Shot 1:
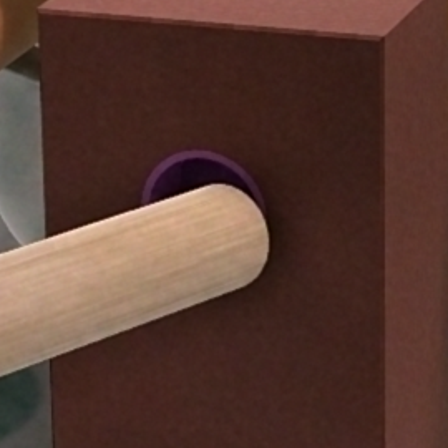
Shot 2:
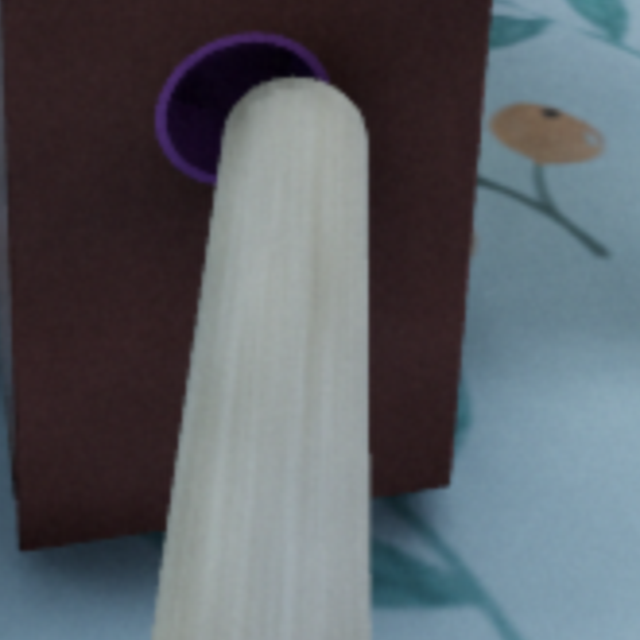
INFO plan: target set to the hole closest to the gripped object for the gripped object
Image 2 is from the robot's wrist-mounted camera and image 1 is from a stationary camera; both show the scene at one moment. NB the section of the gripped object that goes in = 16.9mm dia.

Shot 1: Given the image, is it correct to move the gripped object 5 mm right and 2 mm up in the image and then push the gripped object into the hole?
No. That move goes the wrong way. Tilt the gripped object's back end 14.1° right and 5.4° down in the image, pivoting on its leading end. Shift the gripped object 5 mm left and 2 mm up in the image. Then push it straight in.
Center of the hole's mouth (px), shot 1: [203, 213]
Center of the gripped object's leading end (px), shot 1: [226, 235]
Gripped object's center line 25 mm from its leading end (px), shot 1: [137, 266]
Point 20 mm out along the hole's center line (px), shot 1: [160, 254]
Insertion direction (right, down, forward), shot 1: [0.37, -0.33, 0.87]
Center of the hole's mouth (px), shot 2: [244, 110]
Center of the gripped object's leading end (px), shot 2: [295, 139]
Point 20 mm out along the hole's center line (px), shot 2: [278, 214]
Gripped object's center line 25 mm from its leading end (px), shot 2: [287, 257]
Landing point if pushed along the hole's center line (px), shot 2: [288, 119]
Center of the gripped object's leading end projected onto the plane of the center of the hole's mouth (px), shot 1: [235, 227]
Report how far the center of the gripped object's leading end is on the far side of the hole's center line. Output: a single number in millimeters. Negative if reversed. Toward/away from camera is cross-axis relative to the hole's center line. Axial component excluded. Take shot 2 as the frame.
3
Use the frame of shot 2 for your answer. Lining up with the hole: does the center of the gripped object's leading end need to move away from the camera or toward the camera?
Toward
